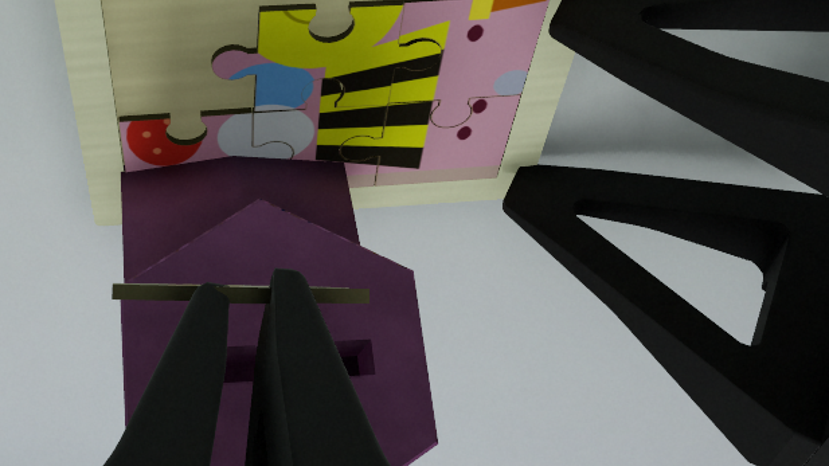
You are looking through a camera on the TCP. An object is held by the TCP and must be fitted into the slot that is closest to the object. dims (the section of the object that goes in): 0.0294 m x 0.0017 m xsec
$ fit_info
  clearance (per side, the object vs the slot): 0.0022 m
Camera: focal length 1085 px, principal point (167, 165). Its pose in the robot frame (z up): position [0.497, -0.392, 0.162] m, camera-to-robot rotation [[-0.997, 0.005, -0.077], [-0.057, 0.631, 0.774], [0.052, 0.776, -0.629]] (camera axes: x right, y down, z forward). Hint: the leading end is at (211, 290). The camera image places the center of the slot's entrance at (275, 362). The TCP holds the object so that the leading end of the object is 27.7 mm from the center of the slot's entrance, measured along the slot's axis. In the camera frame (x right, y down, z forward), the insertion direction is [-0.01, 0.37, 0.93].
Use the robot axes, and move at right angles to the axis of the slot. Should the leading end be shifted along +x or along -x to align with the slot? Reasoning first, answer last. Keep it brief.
Move right ≈ 12.0 mm, along [-1.00, -0.05, 0.05]
Move toward the bottom of the picture ≈ 5.1 mm, along [0.03, 0.30, 0.95]
x: 12.0 × -1.0 + 5.1 × 0.03 = -11.8 mm
Final answer: -x
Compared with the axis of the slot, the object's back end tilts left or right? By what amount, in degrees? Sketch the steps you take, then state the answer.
Leading end at (211, 290)
30 mm back along its center line: (230, 293)
If it were straight, that would be at (222, 225)
The difference has a component of 6.9 px right
At about 8.15 px/mm, that's 6.9 / 8.15 = 0.8 mm
Its back end leans asin(0.8 / 30) = 2° that way, so its leading end points left
Final answer: Right, 2 deg
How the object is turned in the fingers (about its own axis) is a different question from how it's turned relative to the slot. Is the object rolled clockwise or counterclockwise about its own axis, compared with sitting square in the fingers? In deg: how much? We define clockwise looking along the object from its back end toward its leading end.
Counterclockwise, 7 deg
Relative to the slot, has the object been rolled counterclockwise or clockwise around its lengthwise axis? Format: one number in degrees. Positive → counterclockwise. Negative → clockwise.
-4
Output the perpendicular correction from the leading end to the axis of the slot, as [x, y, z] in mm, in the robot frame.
[-11.8, 0.9, 5.4]
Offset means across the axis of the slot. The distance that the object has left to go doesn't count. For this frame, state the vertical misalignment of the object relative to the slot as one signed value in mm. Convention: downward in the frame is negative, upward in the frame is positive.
+5.1 mm
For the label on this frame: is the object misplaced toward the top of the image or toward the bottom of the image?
Top
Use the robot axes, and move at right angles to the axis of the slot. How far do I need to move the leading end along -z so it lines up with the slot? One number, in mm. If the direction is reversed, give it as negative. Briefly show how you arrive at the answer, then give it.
Move right ≈ 12.0 mm, along [-1.00, -0.05, 0.05]
Move toward the bottom of the picture ≈ 5.1 mm, along [0.03, 0.30, 0.95]
z: 12.0 × 0.05 + 5.1 × 0.95 = 5.4 mm
Final answer: -5.4
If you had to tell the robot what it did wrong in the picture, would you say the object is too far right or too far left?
I'd say it's too far left.
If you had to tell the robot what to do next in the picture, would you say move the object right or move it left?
I'd say move it right.
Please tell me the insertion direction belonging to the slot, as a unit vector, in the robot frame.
[-0.06, 0.95, -0.29]
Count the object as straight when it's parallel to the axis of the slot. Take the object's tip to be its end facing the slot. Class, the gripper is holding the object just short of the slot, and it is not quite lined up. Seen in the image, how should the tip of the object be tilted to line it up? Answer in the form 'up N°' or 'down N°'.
down 16°
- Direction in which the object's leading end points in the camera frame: [-0.04, 0.10, 0.99]
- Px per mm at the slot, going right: 5.8
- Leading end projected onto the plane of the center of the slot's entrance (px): (204, 332)
